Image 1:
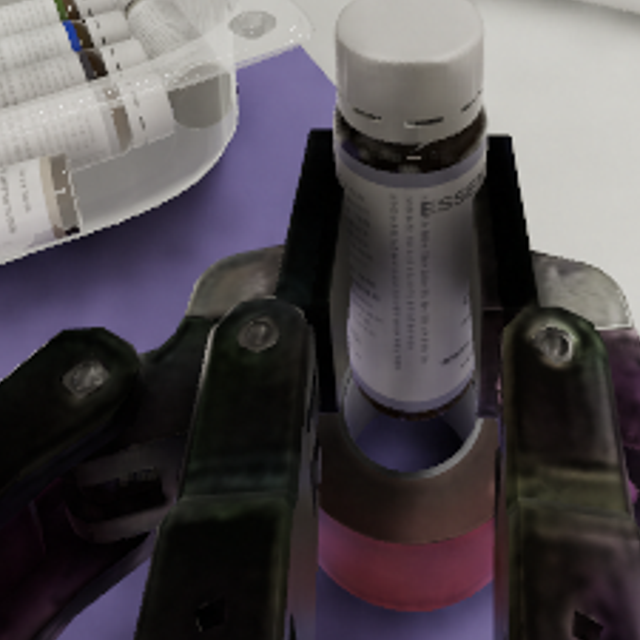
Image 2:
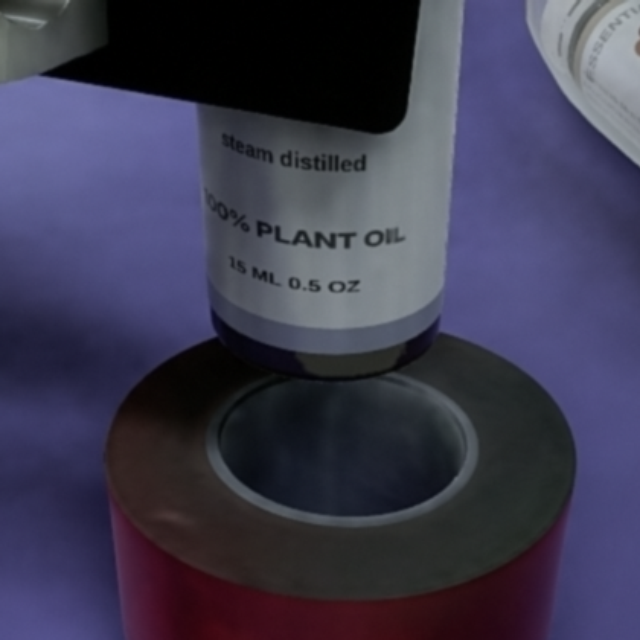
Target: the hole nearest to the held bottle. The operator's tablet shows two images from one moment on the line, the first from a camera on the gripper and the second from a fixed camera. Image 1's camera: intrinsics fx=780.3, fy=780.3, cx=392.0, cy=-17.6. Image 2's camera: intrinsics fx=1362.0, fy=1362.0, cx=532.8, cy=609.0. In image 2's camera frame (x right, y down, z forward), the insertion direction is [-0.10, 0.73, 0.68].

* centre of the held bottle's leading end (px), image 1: (412, 364)
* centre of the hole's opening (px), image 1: (411, 401)
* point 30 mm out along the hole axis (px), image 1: (412, 301)
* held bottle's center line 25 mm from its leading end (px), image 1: (411, 273)
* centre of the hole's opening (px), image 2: (342, 440)
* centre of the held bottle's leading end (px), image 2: (326, 326)
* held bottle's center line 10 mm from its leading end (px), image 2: (327, 236)
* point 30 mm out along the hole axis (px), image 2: (345, 185)
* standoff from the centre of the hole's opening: 14.5 mm
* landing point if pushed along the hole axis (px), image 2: (326, 440)
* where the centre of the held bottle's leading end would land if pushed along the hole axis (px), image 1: (412, 409)

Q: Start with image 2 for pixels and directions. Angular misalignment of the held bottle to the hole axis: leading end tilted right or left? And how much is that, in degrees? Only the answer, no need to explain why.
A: 0°
